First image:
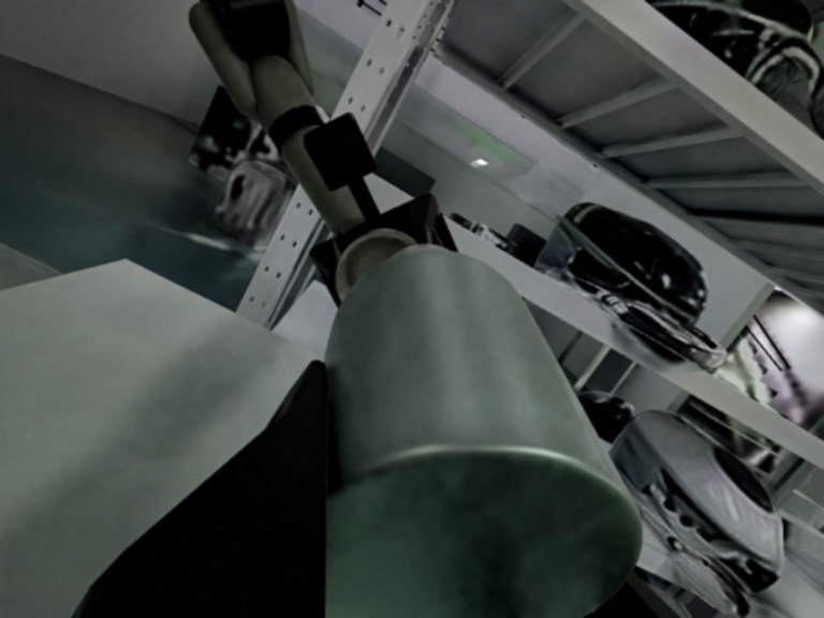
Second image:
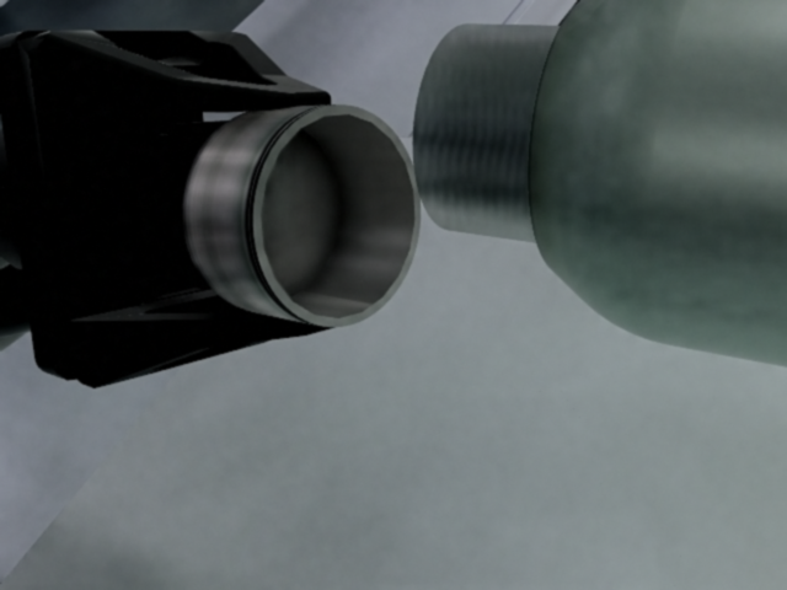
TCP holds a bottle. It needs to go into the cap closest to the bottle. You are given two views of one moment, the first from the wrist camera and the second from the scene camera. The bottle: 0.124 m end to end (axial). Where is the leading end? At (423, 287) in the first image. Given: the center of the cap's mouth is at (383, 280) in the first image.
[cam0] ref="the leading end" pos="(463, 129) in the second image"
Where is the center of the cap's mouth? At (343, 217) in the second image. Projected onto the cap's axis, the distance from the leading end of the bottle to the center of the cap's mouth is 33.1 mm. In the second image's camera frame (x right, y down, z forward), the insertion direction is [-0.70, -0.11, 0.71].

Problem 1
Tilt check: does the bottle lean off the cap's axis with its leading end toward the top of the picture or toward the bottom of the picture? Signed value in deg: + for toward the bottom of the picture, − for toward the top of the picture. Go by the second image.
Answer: -4.0
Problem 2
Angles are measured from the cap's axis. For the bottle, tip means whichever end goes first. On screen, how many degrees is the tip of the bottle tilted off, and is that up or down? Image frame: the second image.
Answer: 4.0°, up
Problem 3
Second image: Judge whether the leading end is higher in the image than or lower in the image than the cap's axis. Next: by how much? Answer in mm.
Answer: higher, 19.9 mm
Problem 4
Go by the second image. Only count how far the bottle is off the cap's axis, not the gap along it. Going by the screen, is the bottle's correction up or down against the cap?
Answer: The correction is down on the screen.
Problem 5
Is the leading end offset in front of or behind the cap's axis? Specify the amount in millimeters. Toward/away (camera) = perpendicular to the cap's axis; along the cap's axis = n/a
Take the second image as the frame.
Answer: behind, 3.2 mm
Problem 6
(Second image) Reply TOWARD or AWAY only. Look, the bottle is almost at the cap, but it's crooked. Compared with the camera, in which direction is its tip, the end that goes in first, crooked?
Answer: TOWARD
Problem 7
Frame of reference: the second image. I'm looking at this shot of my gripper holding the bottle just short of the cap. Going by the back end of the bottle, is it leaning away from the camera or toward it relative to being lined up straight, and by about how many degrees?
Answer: Away from the camera, 15.0°
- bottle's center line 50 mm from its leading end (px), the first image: (432, 352)
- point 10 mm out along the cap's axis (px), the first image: (382, 284)
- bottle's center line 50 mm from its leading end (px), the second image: (711, 150)
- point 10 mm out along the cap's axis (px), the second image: (373, 219)
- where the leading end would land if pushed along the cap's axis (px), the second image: (356, 131)
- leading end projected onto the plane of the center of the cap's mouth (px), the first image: (420, 274)
